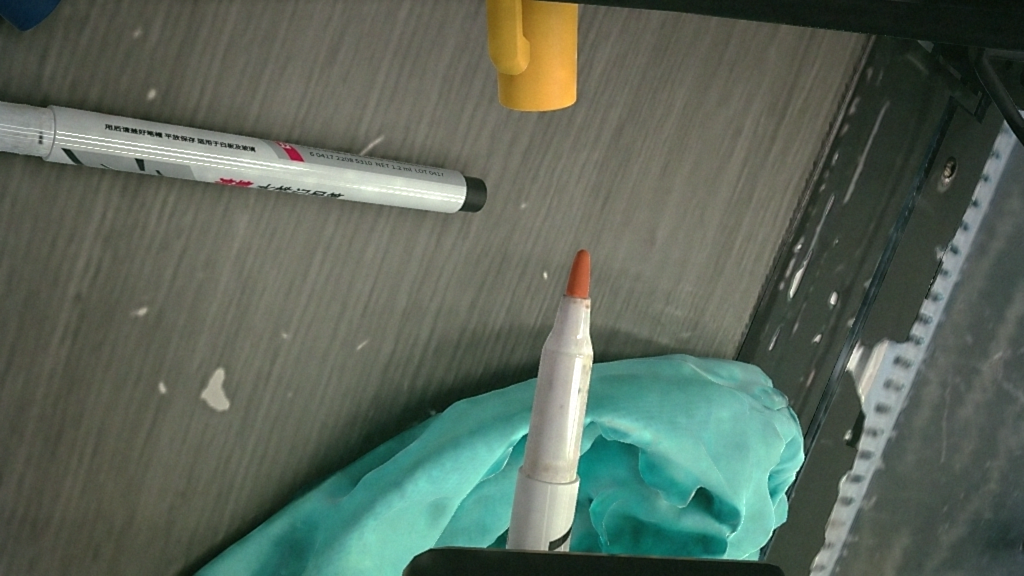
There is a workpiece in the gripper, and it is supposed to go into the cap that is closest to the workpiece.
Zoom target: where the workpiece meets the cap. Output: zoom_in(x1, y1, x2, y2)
zoom_in(330, 0, 870, 540)
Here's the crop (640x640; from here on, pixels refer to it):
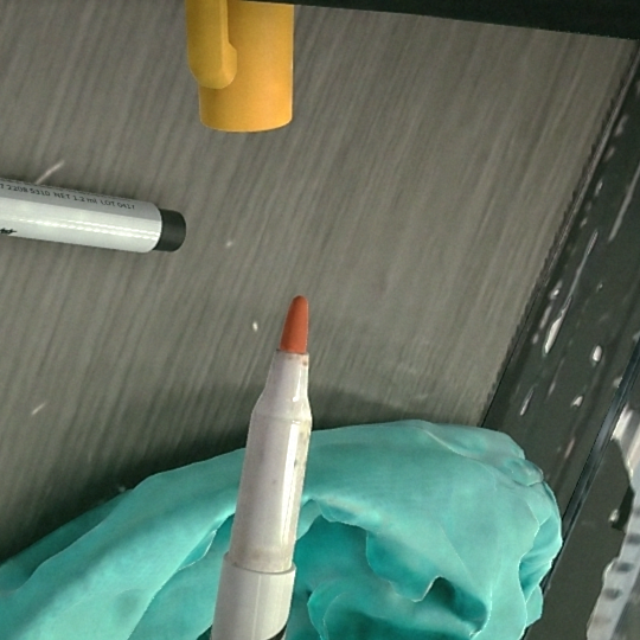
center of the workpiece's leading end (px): (300, 295)
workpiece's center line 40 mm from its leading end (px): (255, 586)
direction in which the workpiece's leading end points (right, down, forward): [0.14, -0.98, -0.14]
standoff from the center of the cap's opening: 24.6 mm
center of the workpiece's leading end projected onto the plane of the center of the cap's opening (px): (301, 109)
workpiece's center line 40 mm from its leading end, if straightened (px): (299, 548)
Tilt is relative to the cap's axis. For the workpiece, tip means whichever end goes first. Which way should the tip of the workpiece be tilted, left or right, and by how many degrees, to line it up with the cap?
Left, 9 degrees
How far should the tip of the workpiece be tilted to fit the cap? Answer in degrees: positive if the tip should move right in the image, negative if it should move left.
-9°
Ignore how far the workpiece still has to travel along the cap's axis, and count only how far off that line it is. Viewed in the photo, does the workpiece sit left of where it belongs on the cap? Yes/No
No
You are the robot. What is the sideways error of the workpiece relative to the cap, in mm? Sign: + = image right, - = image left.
+6.6 mm
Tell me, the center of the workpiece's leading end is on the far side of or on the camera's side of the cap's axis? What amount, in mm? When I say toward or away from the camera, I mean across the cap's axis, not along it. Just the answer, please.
far side, 5.0 mm
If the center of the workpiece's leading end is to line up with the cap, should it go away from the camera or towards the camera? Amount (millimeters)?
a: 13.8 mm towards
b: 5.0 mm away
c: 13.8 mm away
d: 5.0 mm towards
d
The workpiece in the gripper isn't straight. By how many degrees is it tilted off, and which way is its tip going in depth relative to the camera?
18°, tip away from the camera
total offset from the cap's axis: 8.3 mm
